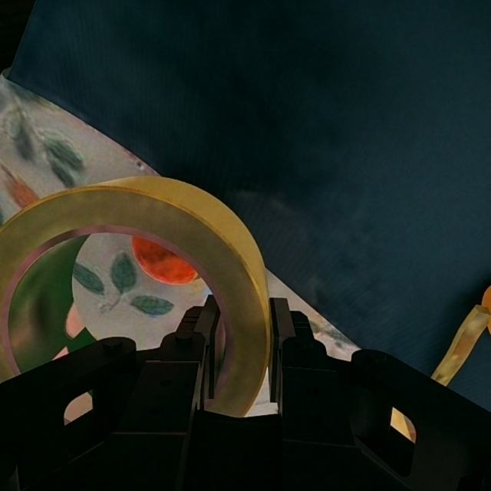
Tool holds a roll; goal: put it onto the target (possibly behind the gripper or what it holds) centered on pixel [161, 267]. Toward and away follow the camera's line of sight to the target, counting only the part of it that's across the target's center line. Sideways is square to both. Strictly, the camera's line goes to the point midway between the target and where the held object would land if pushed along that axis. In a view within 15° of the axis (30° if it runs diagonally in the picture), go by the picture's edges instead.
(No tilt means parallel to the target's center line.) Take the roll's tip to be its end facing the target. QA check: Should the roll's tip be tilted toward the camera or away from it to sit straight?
The tip should be tilted 24° toward the camera.
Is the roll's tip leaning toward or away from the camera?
It's leaning away from the camera.
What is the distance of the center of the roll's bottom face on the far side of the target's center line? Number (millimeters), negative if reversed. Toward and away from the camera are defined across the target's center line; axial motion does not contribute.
-8.4
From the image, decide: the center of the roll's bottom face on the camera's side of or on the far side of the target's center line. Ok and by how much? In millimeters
Camera's side, 8.4 mm
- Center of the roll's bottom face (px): (153, 291)
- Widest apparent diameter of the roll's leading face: 232 px
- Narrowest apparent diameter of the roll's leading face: 213 px
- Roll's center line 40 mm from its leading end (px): (123, 330)
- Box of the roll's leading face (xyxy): [40, 175, 267, 393]
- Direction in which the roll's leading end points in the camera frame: [0.04, -0.23, 0.97]
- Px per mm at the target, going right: 2.0
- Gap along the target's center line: 24.1 mm
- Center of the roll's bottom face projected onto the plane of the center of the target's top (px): (171, 259)
